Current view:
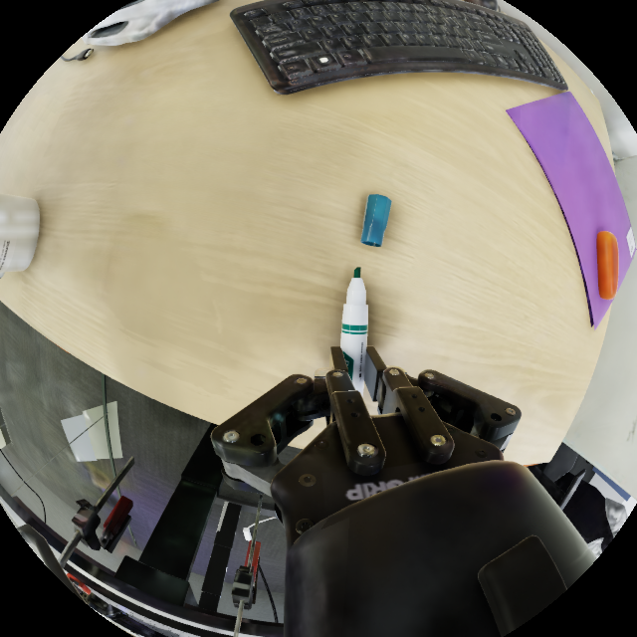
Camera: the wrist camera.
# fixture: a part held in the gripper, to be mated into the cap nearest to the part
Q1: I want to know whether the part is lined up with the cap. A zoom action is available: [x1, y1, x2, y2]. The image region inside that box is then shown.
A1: [310, 230, 410, 330]
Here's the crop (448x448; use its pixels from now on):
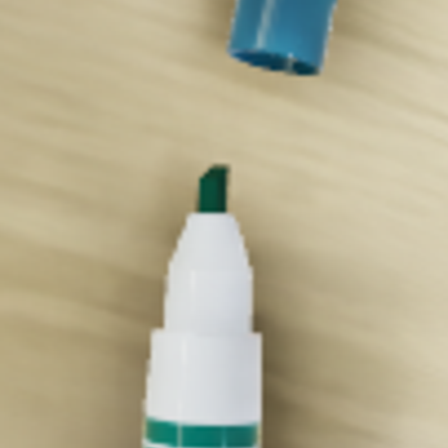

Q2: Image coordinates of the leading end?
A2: [216, 163]

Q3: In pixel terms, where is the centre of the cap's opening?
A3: [274, 62]

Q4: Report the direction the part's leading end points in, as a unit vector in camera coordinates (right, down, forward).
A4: [0.04, -0.99, -0.12]

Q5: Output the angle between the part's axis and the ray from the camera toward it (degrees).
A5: 85°

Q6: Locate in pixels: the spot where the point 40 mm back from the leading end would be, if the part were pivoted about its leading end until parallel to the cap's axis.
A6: [159, 430]

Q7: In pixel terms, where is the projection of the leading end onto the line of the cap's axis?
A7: [252, 173]

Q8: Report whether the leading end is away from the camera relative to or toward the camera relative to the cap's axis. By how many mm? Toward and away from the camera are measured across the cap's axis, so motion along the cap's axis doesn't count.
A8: Can't tell exactly from this view: probably between 16.0 mm toward and 1.0 mm toward. A closer look or another angle would help.

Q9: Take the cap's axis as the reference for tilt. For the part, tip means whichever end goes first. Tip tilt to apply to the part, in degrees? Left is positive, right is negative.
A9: -10°

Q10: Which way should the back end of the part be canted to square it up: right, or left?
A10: It should be canted left.
